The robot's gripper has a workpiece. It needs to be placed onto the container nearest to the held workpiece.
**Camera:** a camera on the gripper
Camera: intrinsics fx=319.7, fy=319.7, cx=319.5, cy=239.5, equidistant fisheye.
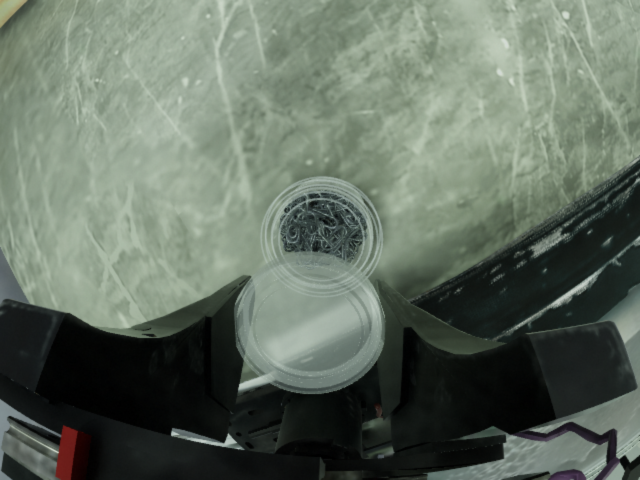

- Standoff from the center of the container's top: 32.9 mm
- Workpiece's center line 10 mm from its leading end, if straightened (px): [307, 333]
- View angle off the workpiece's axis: 27.1°
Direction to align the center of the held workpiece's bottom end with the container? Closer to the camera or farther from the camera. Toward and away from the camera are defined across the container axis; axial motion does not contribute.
Closer
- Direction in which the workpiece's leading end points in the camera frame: [0.04, -0.21, 0.98]
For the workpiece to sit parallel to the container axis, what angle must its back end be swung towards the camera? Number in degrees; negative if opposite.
-4.0
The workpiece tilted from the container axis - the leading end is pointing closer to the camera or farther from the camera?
Farther
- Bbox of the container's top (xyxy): [271, 191, 372, 288]
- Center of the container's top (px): [321, 241]
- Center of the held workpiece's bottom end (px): [309, 320]
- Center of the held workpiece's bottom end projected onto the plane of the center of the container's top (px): [315, 287]
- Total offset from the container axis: 24.0 mm
